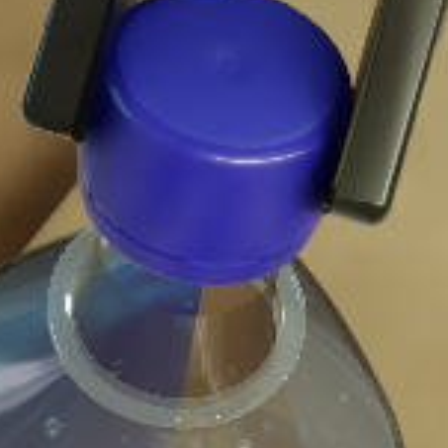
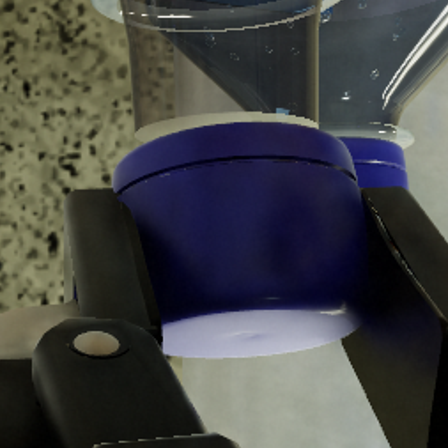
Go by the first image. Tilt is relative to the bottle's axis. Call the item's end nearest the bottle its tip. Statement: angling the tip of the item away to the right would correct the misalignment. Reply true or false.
true
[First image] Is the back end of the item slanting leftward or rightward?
It slants rightward.
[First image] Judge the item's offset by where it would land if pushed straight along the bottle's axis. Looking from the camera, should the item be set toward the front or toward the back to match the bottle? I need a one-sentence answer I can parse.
It should be set toward the front.
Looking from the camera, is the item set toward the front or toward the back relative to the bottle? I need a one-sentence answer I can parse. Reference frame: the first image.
It is set toward the back.
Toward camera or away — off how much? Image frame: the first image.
2.7 mm away from the camera.
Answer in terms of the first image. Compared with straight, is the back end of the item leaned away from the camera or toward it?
Away from the camera
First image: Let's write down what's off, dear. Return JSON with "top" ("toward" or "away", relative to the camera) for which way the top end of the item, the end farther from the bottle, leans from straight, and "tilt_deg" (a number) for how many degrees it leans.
{"top": "away", "tilt_deg": 10}
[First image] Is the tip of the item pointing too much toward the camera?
Yes
